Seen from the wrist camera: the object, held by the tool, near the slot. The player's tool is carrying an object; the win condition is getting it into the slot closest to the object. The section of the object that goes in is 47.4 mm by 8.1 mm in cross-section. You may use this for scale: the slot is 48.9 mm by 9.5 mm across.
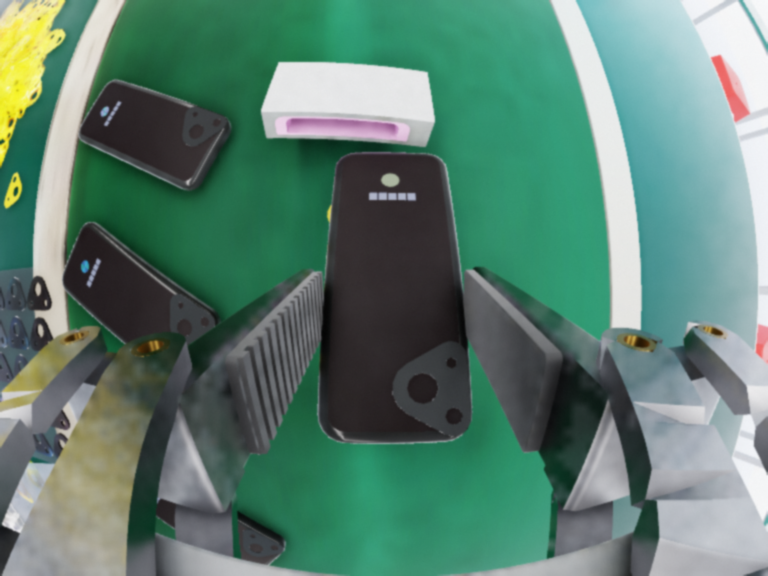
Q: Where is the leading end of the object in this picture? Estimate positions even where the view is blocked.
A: (390,156)

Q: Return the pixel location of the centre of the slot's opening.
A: (342,127)

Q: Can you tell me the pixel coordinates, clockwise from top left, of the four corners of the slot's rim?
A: (285,117), (400,124), (396,139), (287,133)

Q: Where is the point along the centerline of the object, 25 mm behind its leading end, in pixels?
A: (391,199)

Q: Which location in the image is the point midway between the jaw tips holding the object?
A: (393,298)

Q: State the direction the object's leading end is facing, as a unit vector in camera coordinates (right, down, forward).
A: [-0.01, -0.92, 0.40]

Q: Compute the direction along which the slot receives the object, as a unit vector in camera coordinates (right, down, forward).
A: [0.00, -0.95, 0.32]

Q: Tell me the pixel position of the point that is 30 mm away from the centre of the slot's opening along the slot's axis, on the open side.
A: (336,180)

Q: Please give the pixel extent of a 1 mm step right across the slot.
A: 2.3

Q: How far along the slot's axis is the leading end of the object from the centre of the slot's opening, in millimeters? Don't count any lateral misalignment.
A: 8 mm

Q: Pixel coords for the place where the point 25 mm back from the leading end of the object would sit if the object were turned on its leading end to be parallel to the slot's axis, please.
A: (391,202)

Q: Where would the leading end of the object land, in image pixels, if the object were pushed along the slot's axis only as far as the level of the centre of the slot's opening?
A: (390,143)

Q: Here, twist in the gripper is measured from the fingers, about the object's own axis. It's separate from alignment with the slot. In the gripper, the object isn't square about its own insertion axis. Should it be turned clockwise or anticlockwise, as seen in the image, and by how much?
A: anticlockwise, 2°

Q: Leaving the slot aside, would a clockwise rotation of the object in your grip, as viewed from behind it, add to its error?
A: Yes

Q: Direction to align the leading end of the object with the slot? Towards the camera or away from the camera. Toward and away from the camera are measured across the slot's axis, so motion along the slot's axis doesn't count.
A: Towards

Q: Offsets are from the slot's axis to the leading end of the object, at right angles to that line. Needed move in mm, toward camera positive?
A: 10 mm

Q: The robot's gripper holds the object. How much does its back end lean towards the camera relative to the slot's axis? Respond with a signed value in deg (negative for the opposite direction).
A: 5

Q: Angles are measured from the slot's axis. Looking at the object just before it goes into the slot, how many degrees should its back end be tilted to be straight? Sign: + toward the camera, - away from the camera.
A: -5°

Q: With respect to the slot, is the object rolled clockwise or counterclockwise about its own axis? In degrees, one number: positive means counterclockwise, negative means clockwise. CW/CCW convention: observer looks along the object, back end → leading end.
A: 7

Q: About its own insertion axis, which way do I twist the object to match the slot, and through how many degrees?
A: Clockwise, through 7 degrees.
